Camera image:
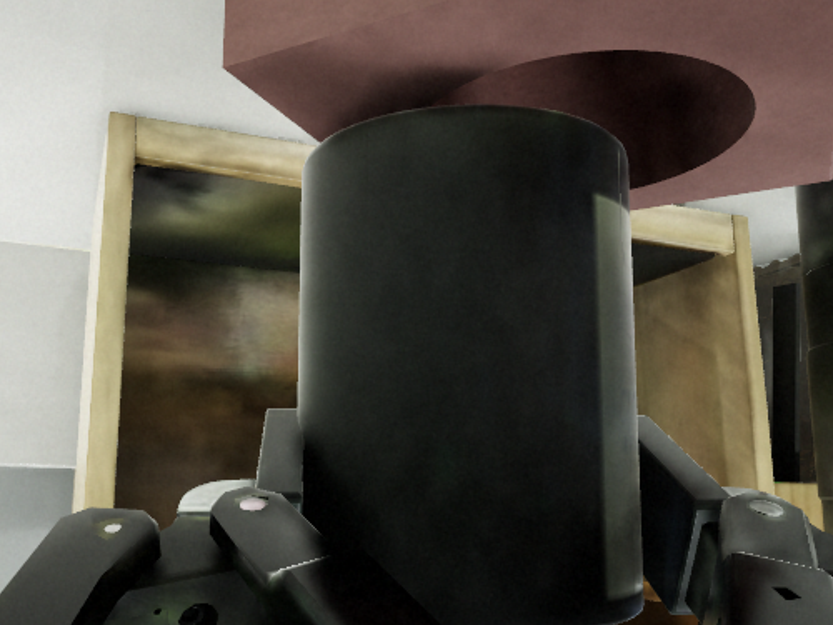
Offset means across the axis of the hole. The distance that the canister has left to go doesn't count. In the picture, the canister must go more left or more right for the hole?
More right

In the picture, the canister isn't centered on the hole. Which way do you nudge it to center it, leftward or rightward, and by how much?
Rightward, 22.1 mm

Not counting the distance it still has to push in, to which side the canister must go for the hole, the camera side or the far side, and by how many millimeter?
To the far side, 5.2 mm.

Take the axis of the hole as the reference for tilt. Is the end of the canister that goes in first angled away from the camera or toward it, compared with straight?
toward

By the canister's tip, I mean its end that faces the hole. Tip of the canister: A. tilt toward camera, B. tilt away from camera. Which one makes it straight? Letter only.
B

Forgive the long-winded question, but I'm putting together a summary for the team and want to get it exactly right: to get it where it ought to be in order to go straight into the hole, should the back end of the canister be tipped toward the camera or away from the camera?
Toward
